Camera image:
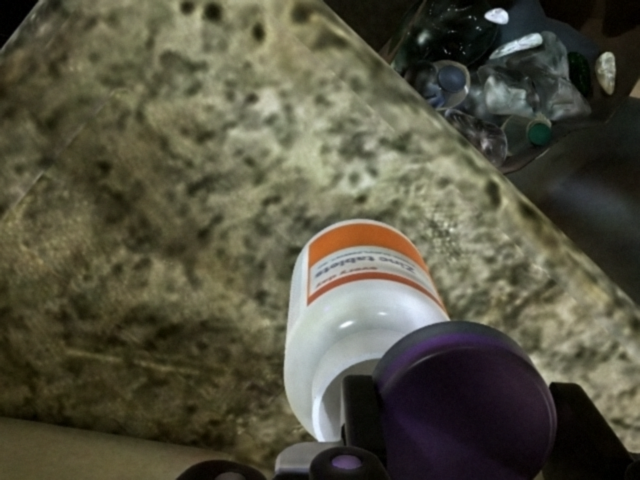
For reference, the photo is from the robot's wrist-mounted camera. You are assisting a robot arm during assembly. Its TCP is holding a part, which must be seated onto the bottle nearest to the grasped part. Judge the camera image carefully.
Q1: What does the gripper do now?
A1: Shift the part 17.1 mm to the left and 6.8 mm away from the viewer. Then slide it straight on.
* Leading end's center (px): (452, 401)
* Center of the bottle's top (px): (381, 415)
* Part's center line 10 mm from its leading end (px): (460, 423)
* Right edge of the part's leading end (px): (539, 380)
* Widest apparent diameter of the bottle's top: 139 px
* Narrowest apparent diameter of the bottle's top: 123 px
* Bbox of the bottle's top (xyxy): [313, 352, 450, 476]
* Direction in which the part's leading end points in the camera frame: [0.00, -0.26, 0.97]
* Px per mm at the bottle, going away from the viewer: 3.6
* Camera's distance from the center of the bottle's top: 19.2 cm
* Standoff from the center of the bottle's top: 13.7 mm
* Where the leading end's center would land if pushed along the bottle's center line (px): (442, 374)
